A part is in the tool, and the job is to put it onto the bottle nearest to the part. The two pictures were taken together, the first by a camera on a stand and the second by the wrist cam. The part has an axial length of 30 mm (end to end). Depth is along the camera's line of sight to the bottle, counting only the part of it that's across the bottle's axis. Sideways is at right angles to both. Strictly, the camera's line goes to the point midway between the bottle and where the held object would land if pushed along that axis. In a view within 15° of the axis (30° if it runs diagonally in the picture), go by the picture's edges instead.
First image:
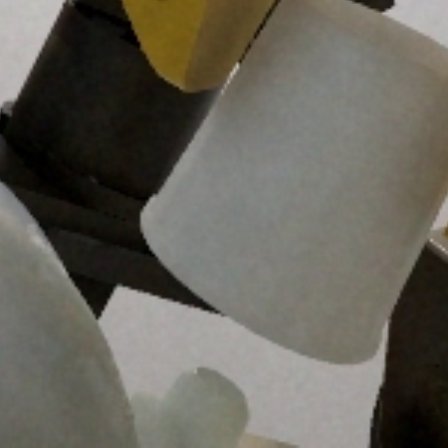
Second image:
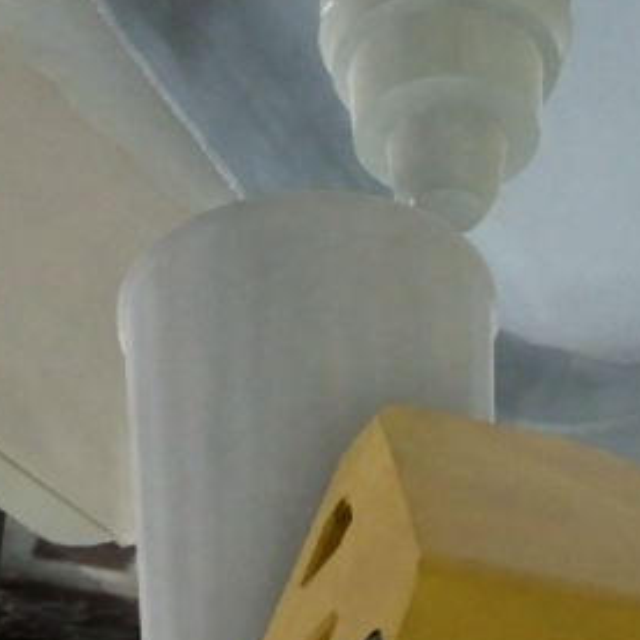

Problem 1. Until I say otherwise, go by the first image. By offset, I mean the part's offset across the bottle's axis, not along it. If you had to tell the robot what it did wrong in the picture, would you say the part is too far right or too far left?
I'd say it's too far left.

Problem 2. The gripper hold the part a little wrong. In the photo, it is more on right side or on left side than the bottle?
Left side

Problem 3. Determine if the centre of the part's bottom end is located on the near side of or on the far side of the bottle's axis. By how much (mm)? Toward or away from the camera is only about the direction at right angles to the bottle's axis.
Far side, 8.8 mm

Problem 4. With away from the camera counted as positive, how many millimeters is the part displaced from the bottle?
8.8 mm

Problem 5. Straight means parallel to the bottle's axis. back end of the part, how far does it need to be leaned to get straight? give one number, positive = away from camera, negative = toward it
+3.9°

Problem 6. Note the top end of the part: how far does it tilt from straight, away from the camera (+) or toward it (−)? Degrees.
-3.9°
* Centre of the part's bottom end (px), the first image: (252, 281)
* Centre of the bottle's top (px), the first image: (221, 384)
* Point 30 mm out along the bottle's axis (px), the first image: (363, 123)
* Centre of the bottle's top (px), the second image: (446, 213)
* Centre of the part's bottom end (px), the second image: (306, 305)
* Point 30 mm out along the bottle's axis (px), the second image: (444, 611)
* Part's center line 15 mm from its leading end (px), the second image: (313, 505)
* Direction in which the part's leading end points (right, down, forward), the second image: [0.00, -0.85, 0.53]
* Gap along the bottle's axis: 8.1 mm
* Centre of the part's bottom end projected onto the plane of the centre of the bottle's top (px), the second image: (311, 207)
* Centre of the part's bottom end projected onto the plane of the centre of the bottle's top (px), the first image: (217, 346)
